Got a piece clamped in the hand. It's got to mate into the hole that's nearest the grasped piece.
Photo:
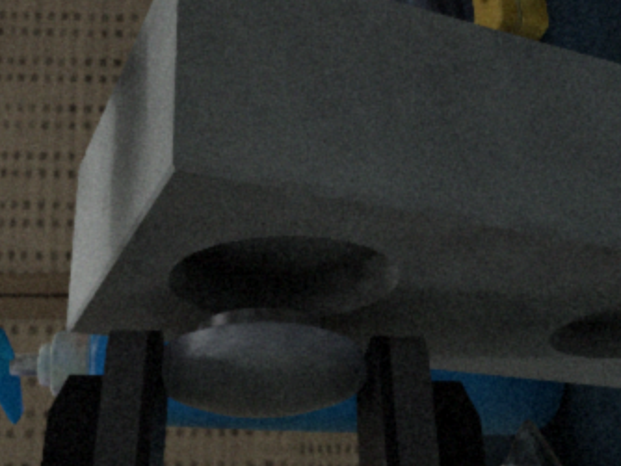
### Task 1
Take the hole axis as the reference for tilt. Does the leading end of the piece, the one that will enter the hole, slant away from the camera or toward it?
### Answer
away
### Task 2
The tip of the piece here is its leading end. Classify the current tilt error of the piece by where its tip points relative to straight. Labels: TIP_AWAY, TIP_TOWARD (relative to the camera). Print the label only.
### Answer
TIP_AWAY
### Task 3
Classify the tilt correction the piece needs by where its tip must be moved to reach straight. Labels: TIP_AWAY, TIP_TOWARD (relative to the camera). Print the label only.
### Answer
TIP_TOWARD
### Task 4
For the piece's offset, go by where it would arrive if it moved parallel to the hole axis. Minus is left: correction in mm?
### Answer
3.3 mm
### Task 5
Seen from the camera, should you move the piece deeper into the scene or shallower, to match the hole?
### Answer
Shallower
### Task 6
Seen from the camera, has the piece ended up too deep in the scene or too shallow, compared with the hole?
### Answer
Too deep
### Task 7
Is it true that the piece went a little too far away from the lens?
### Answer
Yes
